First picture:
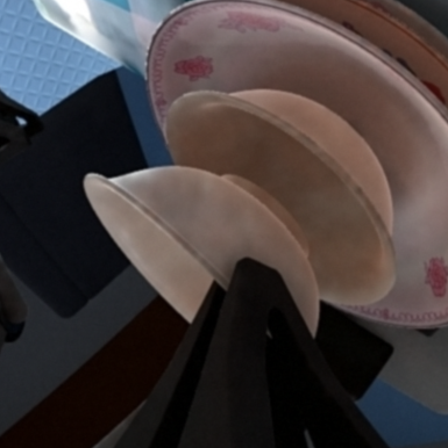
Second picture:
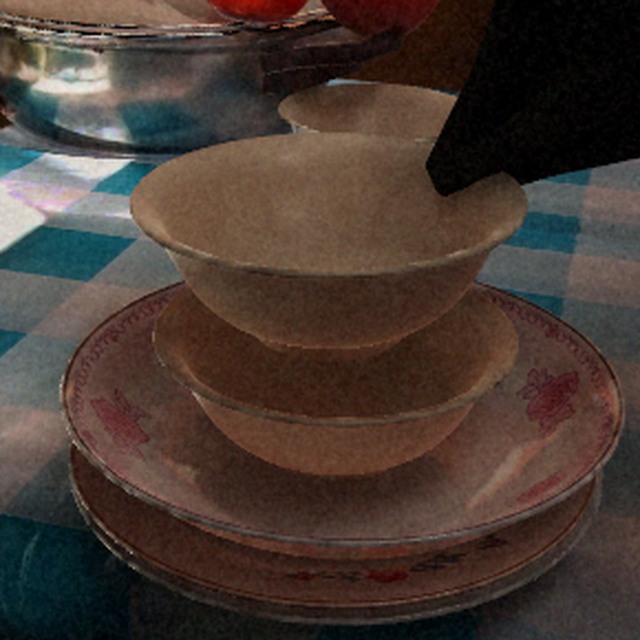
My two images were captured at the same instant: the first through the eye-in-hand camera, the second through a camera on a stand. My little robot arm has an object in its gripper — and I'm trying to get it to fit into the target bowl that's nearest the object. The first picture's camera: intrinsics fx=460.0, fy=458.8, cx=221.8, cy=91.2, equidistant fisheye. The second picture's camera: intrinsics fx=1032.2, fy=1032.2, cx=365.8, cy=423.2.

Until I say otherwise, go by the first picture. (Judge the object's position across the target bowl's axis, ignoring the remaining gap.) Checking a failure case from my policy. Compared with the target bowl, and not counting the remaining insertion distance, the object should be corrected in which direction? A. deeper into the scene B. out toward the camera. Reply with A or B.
B
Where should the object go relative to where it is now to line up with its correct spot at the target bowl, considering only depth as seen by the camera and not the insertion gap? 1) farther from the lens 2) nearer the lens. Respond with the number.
2
